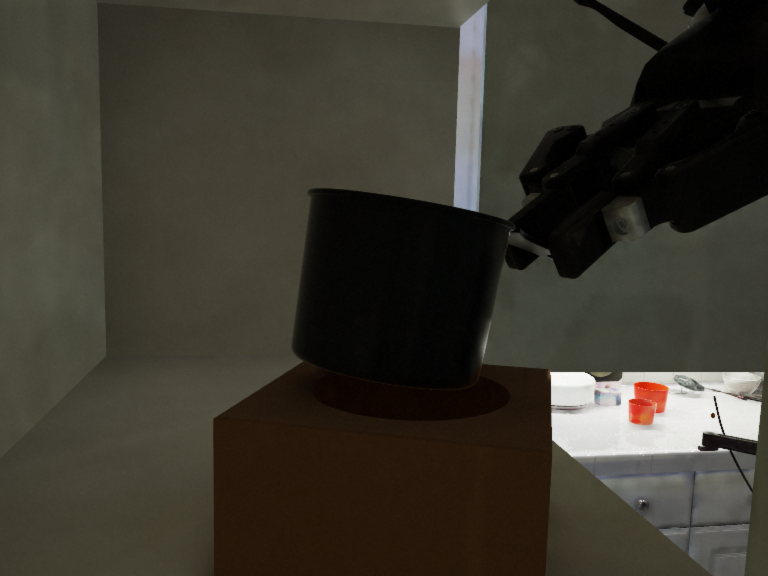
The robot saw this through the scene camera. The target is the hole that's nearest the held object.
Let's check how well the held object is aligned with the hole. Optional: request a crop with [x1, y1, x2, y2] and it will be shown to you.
[160, 90, 630, 560]
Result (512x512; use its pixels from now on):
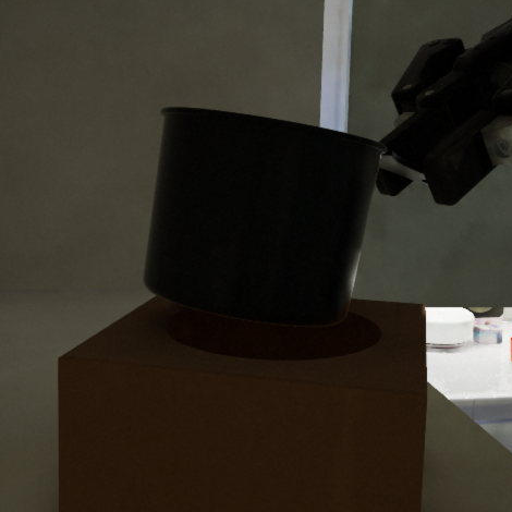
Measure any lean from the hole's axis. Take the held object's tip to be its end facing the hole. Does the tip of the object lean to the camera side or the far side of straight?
It leans to the camera side, by 5.1°.
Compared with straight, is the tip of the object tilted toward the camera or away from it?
The tip is tilted 5.1° toward the camera.
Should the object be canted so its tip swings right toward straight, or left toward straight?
Right
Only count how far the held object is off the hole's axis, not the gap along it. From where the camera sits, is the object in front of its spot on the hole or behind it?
behind
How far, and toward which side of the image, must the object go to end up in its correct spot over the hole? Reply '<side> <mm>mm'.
right 10.1mm
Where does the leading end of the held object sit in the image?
(243, 303)
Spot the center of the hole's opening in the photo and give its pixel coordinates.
(272, 326)
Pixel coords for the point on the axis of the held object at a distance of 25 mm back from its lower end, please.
(256, 232)
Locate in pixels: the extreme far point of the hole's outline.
(271, 300)
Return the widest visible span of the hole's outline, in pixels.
218 px
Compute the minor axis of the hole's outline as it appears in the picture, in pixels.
59 px
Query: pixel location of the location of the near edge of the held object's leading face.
(242, 321)
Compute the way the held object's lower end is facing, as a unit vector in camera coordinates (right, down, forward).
[-0.17, 0.98, 0.04]
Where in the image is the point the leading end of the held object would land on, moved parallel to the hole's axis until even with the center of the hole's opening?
(243, 323)
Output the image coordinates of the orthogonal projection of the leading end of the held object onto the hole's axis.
(273, 305)
